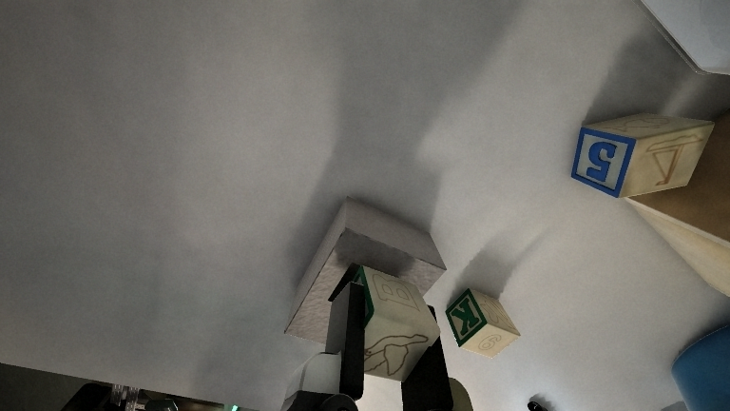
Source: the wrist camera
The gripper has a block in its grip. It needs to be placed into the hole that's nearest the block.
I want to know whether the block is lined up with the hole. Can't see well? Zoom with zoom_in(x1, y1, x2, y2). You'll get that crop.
zoom_in(310, 201, 520, 411)
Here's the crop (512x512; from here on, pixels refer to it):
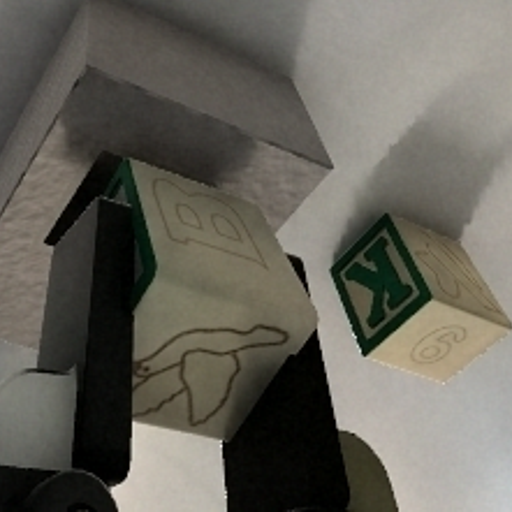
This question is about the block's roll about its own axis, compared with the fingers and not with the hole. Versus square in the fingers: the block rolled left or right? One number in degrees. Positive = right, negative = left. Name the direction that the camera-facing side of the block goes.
1.6
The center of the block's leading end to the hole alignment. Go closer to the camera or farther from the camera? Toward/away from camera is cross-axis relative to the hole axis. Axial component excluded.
farther
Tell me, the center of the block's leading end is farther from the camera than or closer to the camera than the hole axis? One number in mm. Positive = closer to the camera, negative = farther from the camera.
6.7
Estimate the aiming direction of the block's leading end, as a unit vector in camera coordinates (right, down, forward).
[-0.16, -0.34, 0.93]
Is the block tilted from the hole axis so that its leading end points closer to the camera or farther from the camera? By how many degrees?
7.2° farther
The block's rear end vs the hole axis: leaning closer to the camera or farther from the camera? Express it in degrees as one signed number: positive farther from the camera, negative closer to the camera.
-7.2
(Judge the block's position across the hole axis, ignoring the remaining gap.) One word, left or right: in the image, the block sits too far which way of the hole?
right
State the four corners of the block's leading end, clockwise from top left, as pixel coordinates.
(126,152), (257,200), (187,306), (58,270)
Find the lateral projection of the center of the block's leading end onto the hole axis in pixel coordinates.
(137,259)
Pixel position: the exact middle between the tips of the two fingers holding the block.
(176,248)
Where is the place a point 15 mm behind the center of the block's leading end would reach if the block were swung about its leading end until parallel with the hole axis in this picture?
(164,301)
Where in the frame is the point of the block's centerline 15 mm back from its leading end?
(175,293)
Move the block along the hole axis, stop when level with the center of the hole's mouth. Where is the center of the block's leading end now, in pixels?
(155,197)
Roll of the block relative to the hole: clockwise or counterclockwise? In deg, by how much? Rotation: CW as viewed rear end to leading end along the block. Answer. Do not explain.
0.8° clockwise
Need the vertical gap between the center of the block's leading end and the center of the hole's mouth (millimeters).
10.1
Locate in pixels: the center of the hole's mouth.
(135,221)
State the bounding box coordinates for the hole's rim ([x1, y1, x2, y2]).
[42, 149, 231, 282]
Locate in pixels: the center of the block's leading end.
(158,234)
